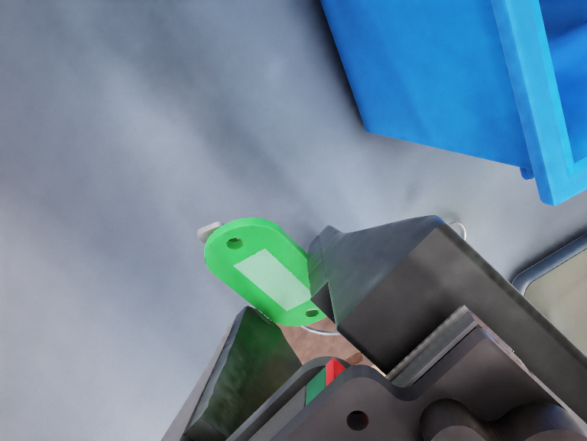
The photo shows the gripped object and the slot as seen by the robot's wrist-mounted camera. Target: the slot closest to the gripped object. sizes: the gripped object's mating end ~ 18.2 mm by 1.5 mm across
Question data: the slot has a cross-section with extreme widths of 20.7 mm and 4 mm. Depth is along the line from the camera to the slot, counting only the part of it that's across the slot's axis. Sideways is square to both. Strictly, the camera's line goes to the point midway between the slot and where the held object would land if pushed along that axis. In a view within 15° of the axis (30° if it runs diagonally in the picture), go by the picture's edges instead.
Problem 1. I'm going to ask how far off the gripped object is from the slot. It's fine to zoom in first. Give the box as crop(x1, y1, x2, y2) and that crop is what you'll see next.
crop(170, 160, 430, 420)
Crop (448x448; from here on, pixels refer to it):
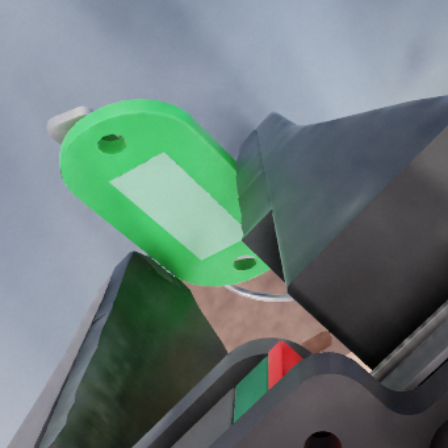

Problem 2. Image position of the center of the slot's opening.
(286, 362)

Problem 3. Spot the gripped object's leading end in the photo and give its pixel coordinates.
(291, 298)

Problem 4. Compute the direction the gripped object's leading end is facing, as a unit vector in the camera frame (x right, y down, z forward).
[0.54, 0.54, 0.65]

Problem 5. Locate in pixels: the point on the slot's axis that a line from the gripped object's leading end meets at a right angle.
(249, 333)

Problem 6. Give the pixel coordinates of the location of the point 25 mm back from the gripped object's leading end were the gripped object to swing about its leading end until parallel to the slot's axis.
(220, 235)

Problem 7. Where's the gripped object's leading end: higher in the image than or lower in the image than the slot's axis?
Higher

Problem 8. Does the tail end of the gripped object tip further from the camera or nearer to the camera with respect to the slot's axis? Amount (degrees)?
1 deg further

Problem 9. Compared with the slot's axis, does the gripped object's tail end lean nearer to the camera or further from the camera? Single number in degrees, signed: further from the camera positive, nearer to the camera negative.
1

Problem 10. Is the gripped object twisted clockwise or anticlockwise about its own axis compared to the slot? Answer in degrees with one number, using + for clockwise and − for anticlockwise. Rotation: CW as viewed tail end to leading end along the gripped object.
24

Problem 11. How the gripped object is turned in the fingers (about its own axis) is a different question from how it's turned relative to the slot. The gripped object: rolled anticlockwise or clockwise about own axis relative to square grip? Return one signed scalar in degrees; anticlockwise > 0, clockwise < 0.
-35

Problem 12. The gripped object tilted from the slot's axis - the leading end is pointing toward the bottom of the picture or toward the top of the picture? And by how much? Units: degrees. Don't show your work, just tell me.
1 deg up

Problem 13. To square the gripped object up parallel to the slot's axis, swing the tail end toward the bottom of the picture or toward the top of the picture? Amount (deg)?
1 deg up

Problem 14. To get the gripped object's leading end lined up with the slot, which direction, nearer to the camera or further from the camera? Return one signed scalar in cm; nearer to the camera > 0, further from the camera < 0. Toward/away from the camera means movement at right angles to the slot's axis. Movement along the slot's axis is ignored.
-0.26
